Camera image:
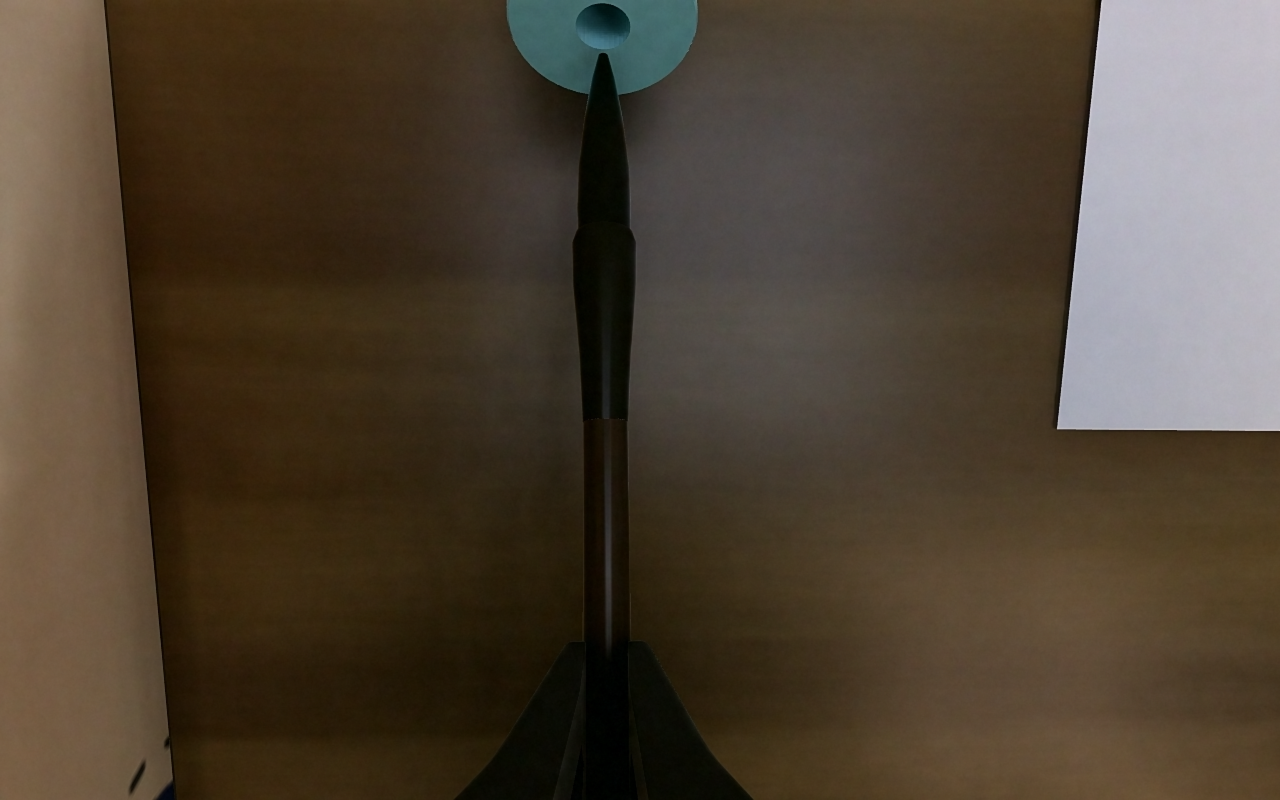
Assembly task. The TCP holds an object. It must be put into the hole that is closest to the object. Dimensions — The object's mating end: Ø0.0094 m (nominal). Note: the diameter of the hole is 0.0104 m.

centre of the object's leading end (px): [603, 53]
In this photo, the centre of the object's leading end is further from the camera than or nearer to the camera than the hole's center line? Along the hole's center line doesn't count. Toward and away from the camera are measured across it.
further
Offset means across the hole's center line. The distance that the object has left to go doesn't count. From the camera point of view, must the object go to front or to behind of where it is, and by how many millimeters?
To front, 4.4 mm
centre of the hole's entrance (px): [603, 27]
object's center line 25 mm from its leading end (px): [603, 170]
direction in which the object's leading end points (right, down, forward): [-0.02, -0.98, 0.19]
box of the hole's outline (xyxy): [575, 3, 630, 49]
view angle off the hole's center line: 44°
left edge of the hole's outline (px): [575, 26]
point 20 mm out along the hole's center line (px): [603, 115]
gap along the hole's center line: 1.8 mm
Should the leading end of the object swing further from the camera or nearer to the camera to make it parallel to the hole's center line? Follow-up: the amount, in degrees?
further, 5°
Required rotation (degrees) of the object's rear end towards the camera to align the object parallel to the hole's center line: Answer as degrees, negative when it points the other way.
5
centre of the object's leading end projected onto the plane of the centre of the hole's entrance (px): [603, 46]
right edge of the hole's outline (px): [630, 27]
